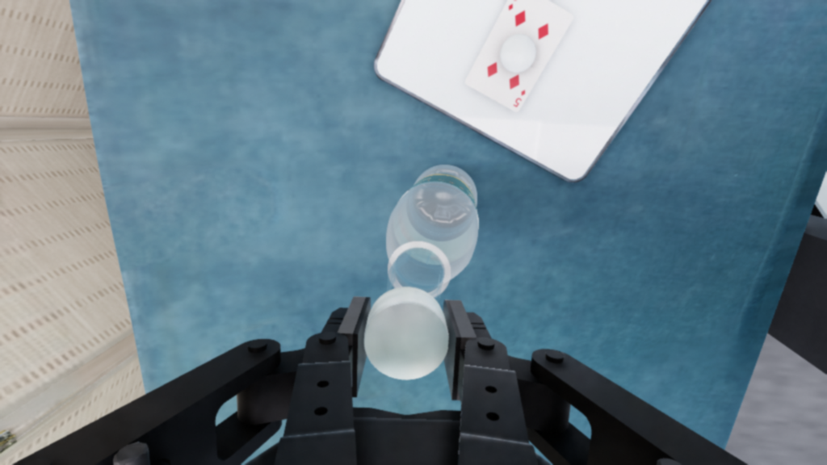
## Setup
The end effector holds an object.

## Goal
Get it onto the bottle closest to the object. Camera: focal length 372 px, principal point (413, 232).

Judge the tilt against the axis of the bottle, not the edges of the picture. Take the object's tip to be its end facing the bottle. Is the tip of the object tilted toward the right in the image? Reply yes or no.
no
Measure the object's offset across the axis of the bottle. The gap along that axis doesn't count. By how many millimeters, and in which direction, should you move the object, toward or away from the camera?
7.6 mm toward the camera
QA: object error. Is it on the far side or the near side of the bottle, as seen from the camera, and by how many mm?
Far side, 7.6 mm
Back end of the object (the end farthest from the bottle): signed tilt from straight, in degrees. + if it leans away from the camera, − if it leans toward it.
-6°
